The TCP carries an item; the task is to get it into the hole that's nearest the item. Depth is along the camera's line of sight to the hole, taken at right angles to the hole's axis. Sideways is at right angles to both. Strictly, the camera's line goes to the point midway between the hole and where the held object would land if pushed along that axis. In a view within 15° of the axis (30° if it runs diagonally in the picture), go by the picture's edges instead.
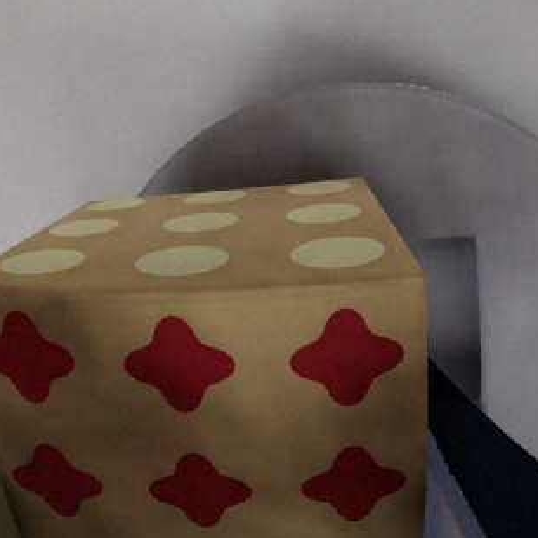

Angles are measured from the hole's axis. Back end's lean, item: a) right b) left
a
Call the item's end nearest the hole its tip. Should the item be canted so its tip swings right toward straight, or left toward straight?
Right
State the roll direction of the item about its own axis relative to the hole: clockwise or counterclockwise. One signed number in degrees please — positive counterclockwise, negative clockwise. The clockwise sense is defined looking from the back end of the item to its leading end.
-1
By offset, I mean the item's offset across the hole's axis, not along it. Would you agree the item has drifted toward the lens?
Yes
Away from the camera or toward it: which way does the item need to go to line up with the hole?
away
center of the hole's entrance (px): (357, 368)
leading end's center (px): (236, 319)
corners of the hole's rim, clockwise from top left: (214, 251), (484, 230), (491, 464), (246, 469)
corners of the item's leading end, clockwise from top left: (86, 198), (362, 175), (379, 417), (128, 431)
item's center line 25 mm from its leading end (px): (224, 375)
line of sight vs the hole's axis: 27°
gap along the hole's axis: 14.5 mm
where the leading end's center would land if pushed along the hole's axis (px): (255, 297)
